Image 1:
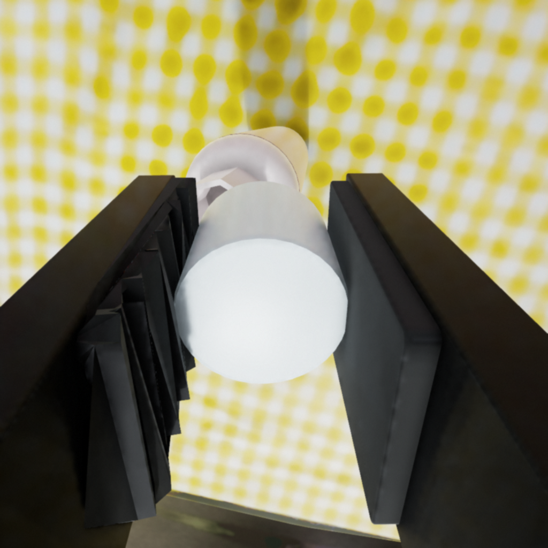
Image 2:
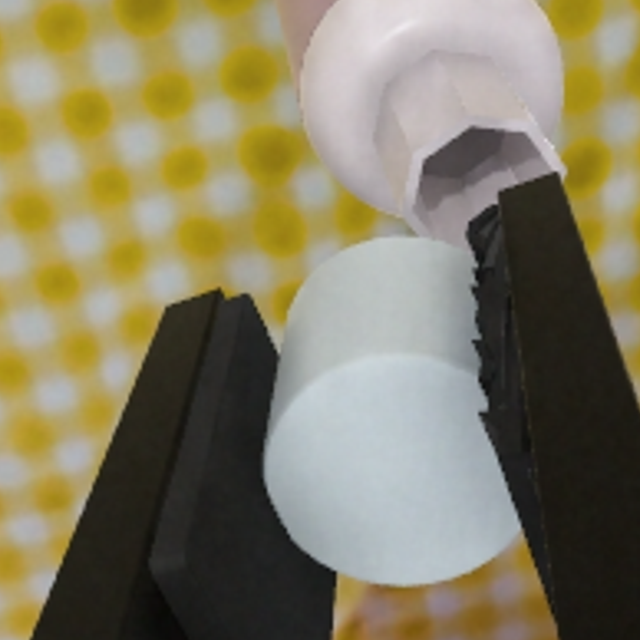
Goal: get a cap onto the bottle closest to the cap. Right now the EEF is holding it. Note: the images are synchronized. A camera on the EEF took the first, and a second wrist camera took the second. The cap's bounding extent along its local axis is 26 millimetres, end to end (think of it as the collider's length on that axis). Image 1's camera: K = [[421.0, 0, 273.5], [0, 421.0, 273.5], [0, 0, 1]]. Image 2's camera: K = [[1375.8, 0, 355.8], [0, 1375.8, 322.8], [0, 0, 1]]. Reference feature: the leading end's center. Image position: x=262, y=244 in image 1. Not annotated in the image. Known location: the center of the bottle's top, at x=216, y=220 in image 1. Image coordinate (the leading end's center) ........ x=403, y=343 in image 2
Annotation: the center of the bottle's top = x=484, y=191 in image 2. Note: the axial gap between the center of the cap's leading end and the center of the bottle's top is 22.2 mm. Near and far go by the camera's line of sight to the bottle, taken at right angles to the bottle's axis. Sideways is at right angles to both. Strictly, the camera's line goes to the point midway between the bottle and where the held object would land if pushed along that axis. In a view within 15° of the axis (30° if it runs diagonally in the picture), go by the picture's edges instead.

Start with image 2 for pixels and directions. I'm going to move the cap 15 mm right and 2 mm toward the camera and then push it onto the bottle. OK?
No. Swing the cap's back end 7.8° right and 6.8° away from the camera, pivoting on its leading end. Then make that move, and slide it straight on.
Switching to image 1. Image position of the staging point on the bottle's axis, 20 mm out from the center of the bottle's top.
x=192, y=244
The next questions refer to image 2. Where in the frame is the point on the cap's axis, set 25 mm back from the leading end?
x=401, y=473
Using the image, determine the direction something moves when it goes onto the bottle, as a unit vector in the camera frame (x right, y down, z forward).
[-0.13, -0.51, 0.85]
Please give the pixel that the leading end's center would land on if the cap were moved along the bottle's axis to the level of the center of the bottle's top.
x=373, y=247
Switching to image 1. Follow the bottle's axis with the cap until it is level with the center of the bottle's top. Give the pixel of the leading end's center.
x=275, y=217
